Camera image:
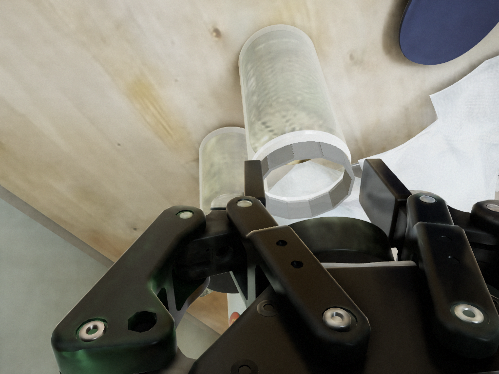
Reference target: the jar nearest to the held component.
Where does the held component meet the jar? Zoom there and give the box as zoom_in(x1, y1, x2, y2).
zoom_in(220, 80, 450, 310)
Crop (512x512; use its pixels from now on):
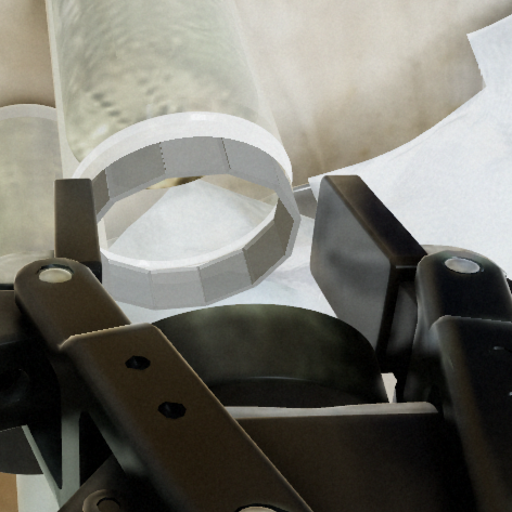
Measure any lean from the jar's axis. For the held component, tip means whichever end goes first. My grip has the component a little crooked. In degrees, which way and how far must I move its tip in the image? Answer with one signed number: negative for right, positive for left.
4°
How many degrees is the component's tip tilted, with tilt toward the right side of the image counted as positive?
4°
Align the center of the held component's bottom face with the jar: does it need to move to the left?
Yes
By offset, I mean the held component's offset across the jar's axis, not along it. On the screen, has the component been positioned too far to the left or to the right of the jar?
It has been positioned too far to the right.
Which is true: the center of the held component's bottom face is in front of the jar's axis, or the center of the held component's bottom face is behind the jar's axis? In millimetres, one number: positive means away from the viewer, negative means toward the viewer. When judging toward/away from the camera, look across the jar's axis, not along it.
-1.8
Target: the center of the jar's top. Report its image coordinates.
(188,247)
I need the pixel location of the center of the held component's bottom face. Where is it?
(226,387)
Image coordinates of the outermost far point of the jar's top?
(202,307)
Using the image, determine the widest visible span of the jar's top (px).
224 px
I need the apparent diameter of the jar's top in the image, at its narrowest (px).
136 px
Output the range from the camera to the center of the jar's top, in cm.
17.5 cm
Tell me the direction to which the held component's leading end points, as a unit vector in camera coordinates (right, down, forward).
[-0.03, -0.77, 0.64]
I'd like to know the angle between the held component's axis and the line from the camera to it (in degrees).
61 degrees
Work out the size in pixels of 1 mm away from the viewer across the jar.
3.1
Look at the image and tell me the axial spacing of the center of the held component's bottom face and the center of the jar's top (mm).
33.0 mm
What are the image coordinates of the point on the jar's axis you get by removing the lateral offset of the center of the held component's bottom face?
(222,393)
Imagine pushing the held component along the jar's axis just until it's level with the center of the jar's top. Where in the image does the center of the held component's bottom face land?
(191,240)
